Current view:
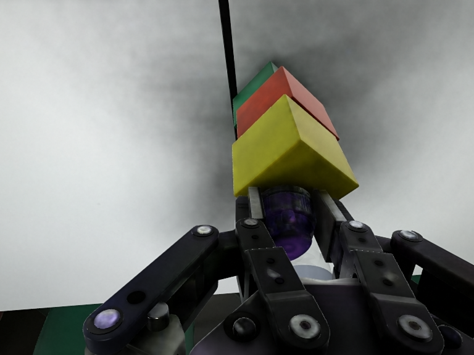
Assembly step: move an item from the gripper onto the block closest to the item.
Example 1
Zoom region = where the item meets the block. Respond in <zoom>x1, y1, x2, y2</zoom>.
<zoom>130, 60, 400, 330</zoom>
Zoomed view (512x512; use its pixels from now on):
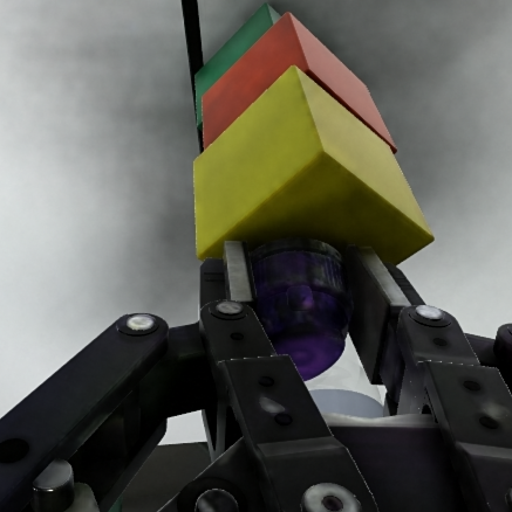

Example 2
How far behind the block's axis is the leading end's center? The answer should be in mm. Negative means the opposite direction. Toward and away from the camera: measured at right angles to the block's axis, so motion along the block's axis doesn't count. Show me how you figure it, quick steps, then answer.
Leading end at (291, 274), block at (315, 250)
Gap along the axis ≈ 2.0 mm
Pushed straight on, it lands at (290, 269)
Its miss has a component of 13.7 px away from the viewer
Scale that way ≈ 2.32 px/mm
Offset = 13.7 / 2.32 = 5.9 mm
Final answer: 5.9
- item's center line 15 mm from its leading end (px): (296, 315)
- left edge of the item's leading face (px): (239, 283)
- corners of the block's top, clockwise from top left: (194, 259), (323, 150), (437, 240), (310, 325)
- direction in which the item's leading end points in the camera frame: [0.01, -0.69, 0.73]
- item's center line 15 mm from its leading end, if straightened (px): (299, 314)
